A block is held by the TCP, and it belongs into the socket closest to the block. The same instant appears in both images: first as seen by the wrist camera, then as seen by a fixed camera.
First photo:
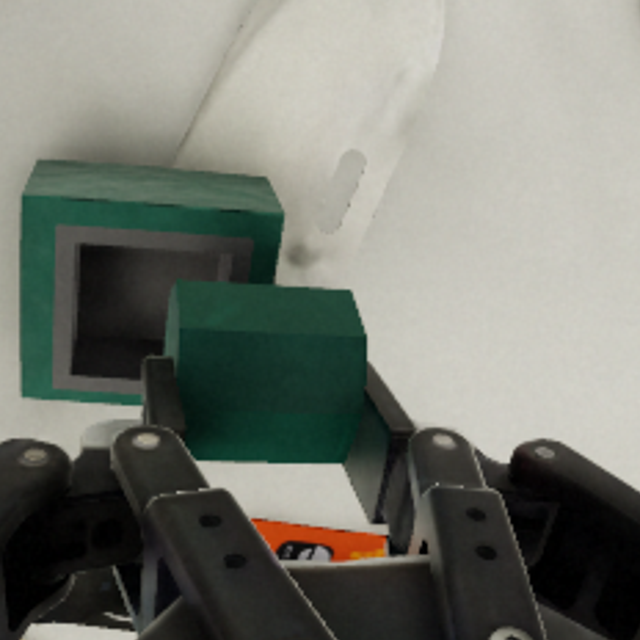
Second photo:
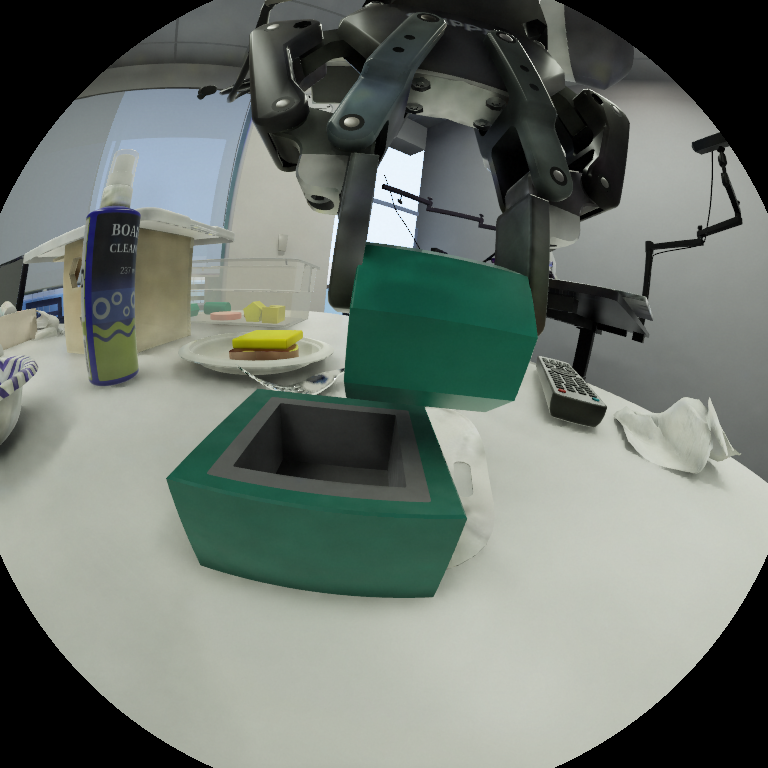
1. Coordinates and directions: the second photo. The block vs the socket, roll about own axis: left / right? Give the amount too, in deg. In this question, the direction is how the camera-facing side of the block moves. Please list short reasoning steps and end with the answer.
Across its leading end, its midline runs from (348, 382) to (478, 397)
Matched to the socket, that would run from (348, 382) to (479, 397)
So it's rolled about 0°
Final answer: 0°
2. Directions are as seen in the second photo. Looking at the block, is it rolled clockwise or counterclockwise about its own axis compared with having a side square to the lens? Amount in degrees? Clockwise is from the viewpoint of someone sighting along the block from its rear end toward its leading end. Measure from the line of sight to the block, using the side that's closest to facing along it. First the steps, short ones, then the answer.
Across its leading end, its midline runs from (348, 382) to (478, 397)
Square to the camera, that would run from (351, 375) to (481, 404)
So it's rolled about 12° counterclockwise
Final answer: Counterclockwise, 12°
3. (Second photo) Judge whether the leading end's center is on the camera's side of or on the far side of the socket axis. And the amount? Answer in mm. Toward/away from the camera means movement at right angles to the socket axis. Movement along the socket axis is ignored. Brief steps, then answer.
The second photo: leading end at (416, 390), socket at (328, 437)
The first photo: leading end at (247, 319), socket at (148, 317)
Let g be the gap along the axis, d the offset away from the second photo's camera, and s the offset to the right in the second photo
s ≈ 23.7 mm
In the second photo it looks 14.3 mm out along the axis: 0.87 g + 0.48 d - 0.08 s = 14.3
In the first photo it looks 0.6 mm out along the axis: 0.47 g - 0.88 d + 0.1 s = 0.6
Solving: g = 13.5 mm, d = 9.2 mm
Final answer: Far side, 9.2 mm
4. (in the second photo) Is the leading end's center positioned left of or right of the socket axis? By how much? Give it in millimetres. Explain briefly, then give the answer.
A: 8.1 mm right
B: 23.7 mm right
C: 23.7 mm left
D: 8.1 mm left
Leading end at (416, 390), socket at (328, 437)
Gap along the axis ≈ 13.5 mm
Pushed straight in, it lands at (409, 431)
Its miss has a component of 80.7 px right
Scale that way ≈ 3.4 px/mm
Offset = 80.7 / 3.4 = 23.7 mm
Final answer: B
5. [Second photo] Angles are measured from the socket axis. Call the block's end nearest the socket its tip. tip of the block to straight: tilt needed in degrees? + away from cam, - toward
-12°
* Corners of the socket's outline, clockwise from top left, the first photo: (74, 243), (233, 254), (214, 384), (70, 375)
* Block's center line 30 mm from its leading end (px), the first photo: (261, 407)
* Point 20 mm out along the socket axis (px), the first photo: (148, 355)
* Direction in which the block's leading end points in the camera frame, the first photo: [-0.02, -0.64, 0.77]
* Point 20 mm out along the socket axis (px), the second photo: (331, 368)
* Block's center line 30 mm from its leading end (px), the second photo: (437, 289)
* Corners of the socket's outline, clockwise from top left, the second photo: (280, 403), (395, 414), (406, 487), (232, 466)
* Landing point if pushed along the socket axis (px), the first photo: (241, 295)
